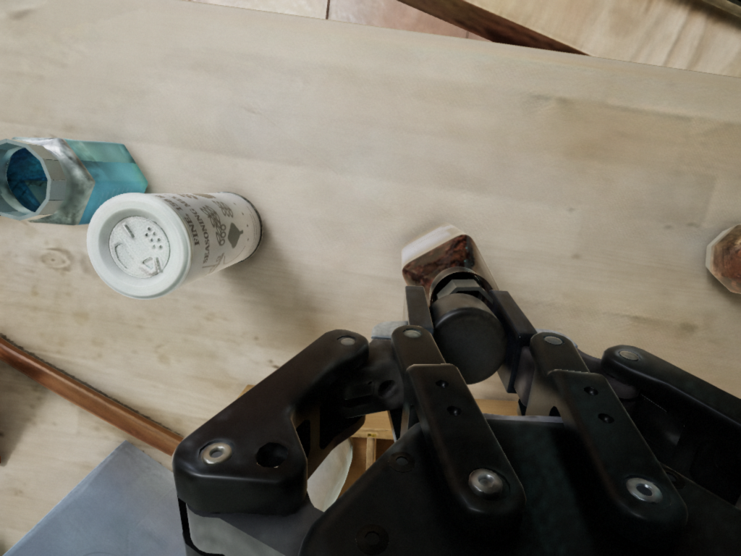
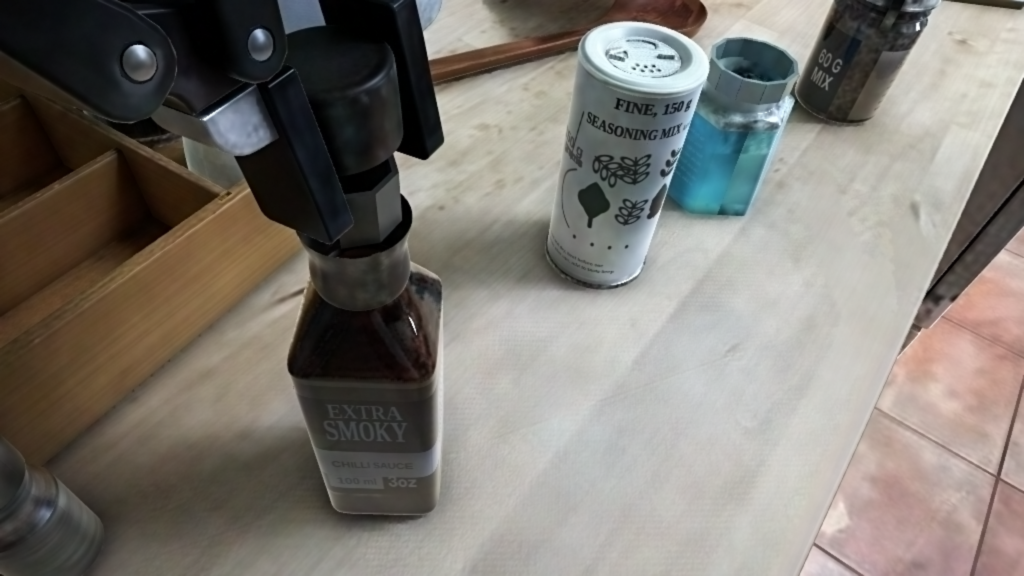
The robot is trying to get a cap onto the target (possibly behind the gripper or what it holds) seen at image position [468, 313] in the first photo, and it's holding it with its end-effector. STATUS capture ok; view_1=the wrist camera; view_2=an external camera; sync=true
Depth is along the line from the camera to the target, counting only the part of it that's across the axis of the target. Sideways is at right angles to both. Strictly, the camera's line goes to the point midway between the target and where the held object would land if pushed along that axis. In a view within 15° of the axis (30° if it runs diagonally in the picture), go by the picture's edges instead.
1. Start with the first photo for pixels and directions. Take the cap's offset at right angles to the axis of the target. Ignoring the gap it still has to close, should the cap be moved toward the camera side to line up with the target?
Yes

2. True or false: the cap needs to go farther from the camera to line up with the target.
False

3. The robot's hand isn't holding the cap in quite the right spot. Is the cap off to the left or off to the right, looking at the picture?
It's off to the left.

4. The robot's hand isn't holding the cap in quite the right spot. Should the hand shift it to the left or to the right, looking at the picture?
It should shift it to the right.

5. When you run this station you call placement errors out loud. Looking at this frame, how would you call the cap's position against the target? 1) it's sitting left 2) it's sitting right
1

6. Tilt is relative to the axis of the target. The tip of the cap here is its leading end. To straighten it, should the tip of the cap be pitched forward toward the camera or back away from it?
The tip should be pitched back away from the camera.

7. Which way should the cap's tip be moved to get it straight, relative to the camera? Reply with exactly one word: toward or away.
away

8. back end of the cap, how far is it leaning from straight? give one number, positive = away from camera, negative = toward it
+4°
